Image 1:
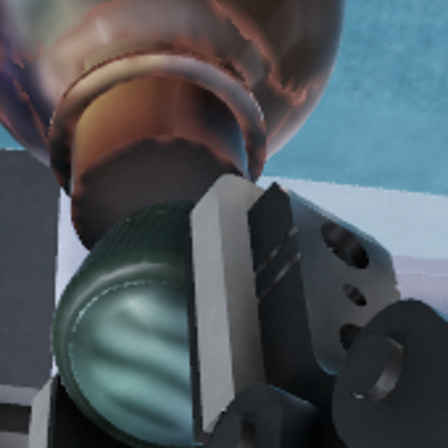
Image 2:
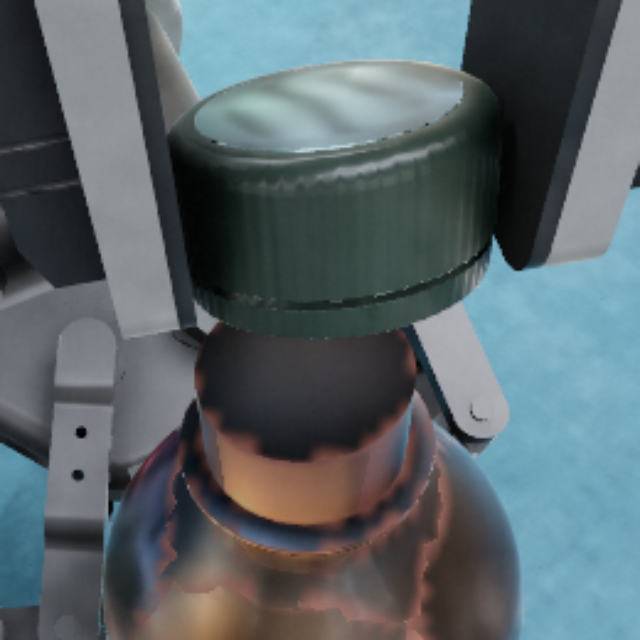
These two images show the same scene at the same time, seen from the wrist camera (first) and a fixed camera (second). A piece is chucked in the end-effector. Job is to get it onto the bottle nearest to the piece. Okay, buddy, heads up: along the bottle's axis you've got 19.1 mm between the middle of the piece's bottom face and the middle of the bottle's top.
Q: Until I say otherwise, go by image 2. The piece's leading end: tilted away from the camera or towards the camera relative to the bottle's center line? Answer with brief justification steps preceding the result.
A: If it were straight, the piece would be seen about 44° from end-on
It's seen about 64° from end-on
Its tail end leans 64 - 44 = 20° away from the camera, so its leading end points towards the camera
Answer: towards

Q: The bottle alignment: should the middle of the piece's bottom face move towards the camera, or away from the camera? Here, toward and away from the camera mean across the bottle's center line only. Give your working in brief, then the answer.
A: Image 2: leading end at [334, 265], bottle at [303, 369]
Image 1: leading end at [195, 301], bottle at [161, 211]
Let g be the gap along the axis, d the offset away from image 2's camera, and s the offset to the right in image 2
s ≈ 3.2 mm
In image 2 it looks 9.9 mm out along the axis: 0.62 g + 0.79 d - 0.02 s = 9.9
In image 1 it looks 11.5 mm out along the axis: 0.62 g - 0.57 d - 0.54 s = 11.5
Solving: g = 19.1 mm, d = -2.4 mm
Answer: away

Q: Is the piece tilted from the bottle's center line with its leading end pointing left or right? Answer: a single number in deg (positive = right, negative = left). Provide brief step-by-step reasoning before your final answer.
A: Leading end at [334, 265]
10 mm back along its center line: [328, 165]
If it were straight, that would be at [336, 185]
The difference has a component of 6.9 px left
At about 11.36 px/mm, that's 6.9 / 11.36 = 0.6 mm
Its tail end leans asin(0.6 / 10) = 3° that way, so its leading end points right
Answer: +3
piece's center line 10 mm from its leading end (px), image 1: [176, 342]
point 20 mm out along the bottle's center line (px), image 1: [165, 310]
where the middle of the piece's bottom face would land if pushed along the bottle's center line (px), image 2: [331, 385]
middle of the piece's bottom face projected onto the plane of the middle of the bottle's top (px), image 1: [189, 207]
